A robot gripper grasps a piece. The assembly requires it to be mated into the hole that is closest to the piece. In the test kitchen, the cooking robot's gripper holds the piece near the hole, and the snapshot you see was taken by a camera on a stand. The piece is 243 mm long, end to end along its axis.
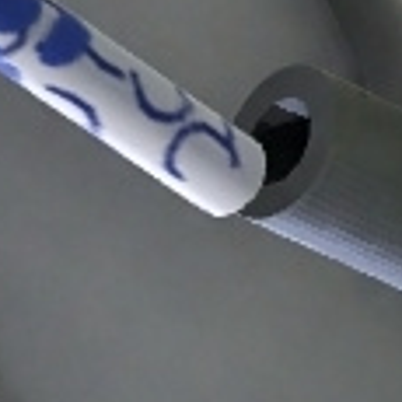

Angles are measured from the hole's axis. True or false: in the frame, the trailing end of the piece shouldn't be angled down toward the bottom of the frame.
False

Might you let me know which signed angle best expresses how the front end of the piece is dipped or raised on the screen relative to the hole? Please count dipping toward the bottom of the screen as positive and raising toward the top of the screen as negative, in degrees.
+8°

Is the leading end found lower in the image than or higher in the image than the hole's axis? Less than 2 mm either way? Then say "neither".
lower

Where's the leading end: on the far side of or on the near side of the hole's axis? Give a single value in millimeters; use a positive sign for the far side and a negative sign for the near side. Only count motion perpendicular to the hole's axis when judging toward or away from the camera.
-6.5

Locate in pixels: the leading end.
(240, 183)

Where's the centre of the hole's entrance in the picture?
(278, 141)

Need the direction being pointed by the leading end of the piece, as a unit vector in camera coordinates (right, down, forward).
[0.68, 0.48, 0.55]

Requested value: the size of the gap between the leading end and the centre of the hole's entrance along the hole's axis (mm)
6.8 mm

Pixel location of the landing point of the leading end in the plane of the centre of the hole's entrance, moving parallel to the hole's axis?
(299, 210)

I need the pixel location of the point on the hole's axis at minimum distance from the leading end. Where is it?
(220, 114)

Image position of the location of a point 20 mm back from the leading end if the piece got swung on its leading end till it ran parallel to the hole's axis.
(60, 100)

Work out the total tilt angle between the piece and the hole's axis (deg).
8°
